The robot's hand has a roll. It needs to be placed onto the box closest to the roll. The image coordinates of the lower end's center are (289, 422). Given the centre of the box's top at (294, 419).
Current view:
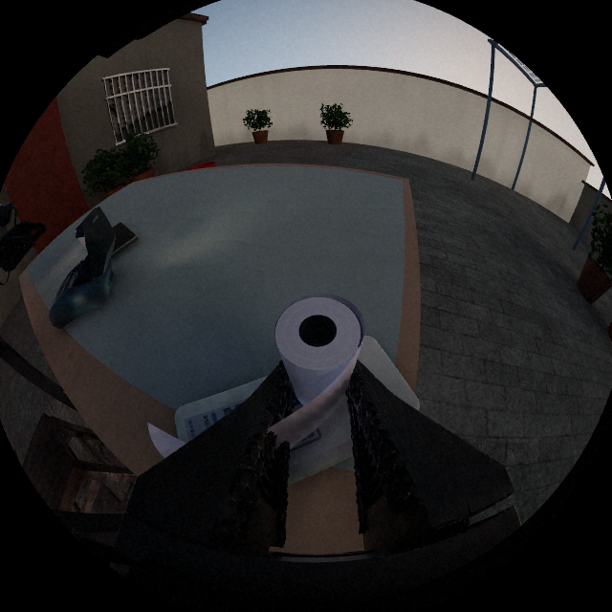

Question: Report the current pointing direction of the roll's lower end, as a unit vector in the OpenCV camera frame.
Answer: [0.06, 0.62, 0.78]

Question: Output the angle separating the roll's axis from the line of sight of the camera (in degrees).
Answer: 12

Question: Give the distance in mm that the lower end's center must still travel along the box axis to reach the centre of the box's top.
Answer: Can't tell exactly when looking along the axis: about 6 to 20 mm. A side view would help.

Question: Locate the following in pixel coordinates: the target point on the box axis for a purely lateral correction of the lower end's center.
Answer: (292, 413)

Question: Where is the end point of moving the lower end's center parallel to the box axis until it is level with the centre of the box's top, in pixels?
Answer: (291, 427)

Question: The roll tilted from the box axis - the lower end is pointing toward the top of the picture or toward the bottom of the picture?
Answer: Up

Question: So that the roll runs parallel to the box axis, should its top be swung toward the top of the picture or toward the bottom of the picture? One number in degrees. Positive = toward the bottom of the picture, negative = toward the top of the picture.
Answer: -3

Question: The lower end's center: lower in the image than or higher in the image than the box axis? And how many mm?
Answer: 4.8 mm lower

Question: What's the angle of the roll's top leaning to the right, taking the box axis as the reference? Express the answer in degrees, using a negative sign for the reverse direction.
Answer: -3

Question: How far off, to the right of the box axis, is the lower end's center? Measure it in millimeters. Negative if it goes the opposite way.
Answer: -1.7

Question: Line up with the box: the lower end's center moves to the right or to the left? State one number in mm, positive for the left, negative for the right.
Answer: -1.7
